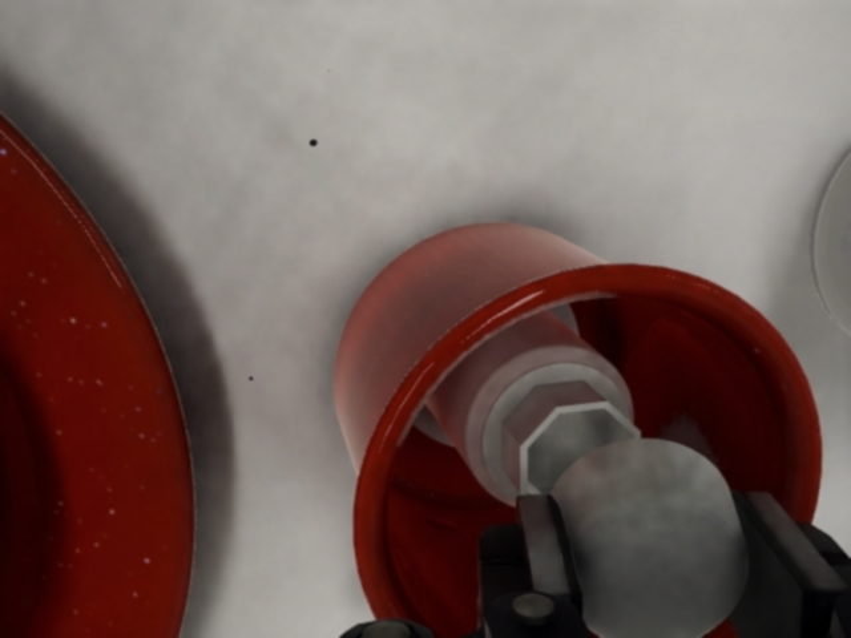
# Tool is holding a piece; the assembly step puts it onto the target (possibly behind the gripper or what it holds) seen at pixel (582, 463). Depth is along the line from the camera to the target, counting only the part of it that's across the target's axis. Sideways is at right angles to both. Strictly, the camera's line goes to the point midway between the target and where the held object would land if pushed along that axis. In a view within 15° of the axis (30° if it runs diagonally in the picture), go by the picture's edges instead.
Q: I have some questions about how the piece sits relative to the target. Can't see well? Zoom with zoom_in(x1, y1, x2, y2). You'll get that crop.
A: zoom_in(440, 308, 770, 638)
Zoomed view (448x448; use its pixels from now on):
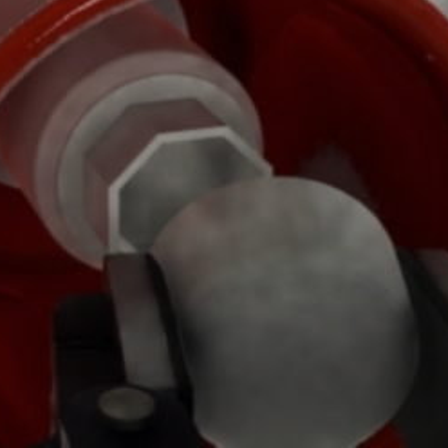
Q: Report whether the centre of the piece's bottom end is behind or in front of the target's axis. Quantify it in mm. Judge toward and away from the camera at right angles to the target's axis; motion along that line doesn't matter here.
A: 0.0 mm
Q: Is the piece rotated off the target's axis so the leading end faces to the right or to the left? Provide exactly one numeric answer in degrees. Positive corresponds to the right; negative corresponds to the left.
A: 15
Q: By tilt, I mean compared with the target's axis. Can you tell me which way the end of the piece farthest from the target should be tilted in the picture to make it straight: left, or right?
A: Right
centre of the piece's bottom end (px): (268,289)
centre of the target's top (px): (192,210)
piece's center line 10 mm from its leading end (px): (284,338)
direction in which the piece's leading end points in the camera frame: [0.02, -0.39, 0.92]
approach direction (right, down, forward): [-0.22, -0.28, 0.94]
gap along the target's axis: 24.3 mm
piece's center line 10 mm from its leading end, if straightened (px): (304,329)
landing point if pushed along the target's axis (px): (195,208)
